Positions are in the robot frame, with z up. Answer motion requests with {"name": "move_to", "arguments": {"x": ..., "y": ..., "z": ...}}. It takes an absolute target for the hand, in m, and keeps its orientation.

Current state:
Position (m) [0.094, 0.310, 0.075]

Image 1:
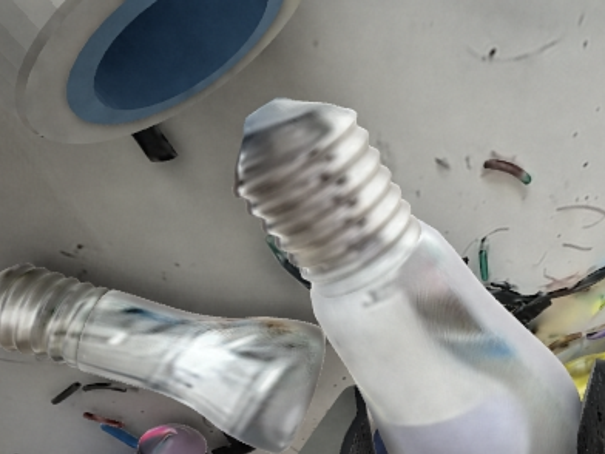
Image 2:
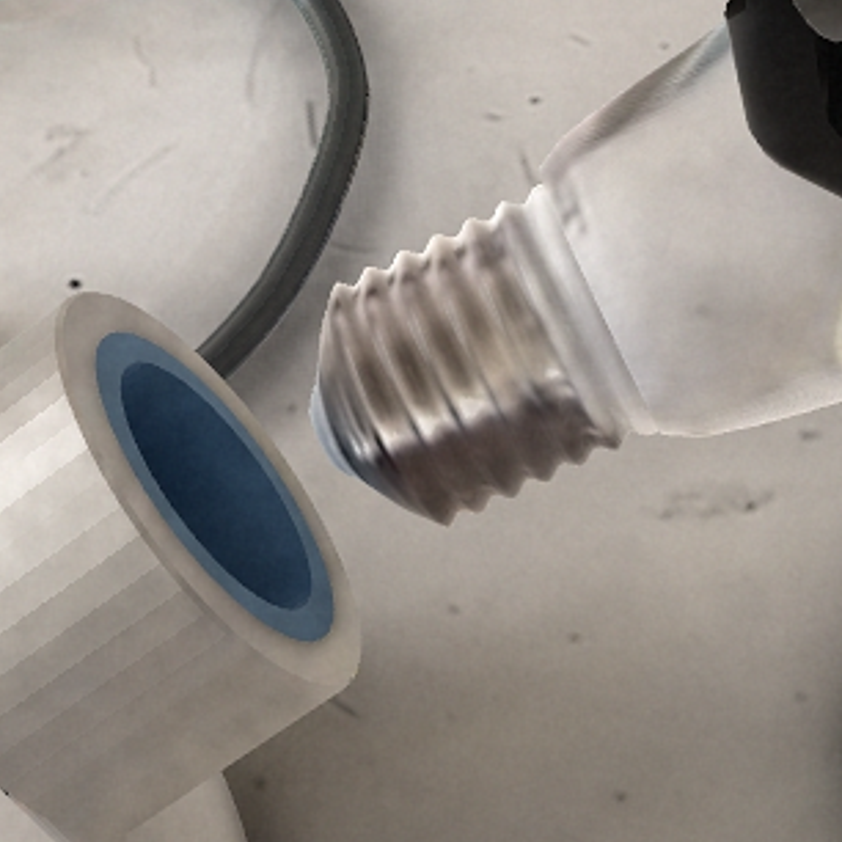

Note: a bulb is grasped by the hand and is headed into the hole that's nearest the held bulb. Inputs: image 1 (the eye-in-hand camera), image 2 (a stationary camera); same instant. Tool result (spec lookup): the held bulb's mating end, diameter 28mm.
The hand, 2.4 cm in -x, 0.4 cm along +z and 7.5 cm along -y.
{"name": "move_to", "arguments": {"x": 0.070, "y": 0.235, "z": 0.079}}
